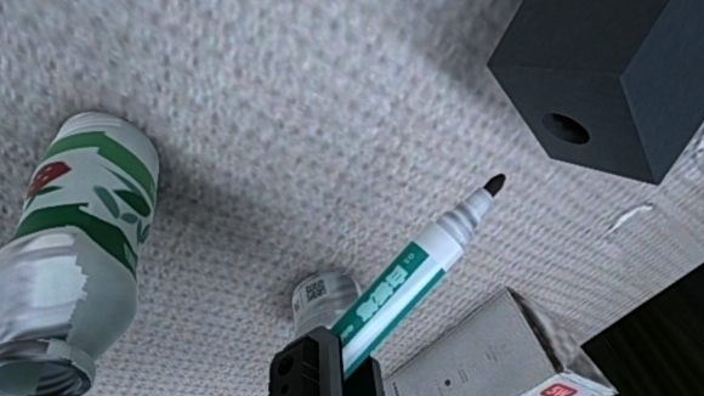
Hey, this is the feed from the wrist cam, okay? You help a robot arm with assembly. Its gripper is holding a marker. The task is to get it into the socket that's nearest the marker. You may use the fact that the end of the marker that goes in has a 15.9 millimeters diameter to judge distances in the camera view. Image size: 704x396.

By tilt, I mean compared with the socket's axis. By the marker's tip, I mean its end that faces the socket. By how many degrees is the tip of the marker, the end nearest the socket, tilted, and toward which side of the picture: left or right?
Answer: 12° to the right

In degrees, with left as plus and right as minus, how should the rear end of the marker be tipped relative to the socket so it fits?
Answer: -12°

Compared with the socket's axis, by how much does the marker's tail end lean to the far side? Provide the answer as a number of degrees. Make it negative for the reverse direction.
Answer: -6

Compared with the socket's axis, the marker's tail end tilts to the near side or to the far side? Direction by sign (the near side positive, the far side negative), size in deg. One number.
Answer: 6

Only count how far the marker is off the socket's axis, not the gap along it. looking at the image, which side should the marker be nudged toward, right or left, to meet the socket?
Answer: right

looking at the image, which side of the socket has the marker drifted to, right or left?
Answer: left
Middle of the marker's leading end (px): (503, 175)
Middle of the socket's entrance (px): (564, 129)
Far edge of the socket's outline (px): (558, 137)
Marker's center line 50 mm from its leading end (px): (399, 288)
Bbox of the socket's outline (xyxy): [541, 113, 589, 144]

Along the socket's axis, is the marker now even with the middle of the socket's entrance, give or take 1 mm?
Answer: No
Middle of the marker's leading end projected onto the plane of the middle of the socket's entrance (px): (541, 114)
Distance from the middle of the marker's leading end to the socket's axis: 8.9 mm
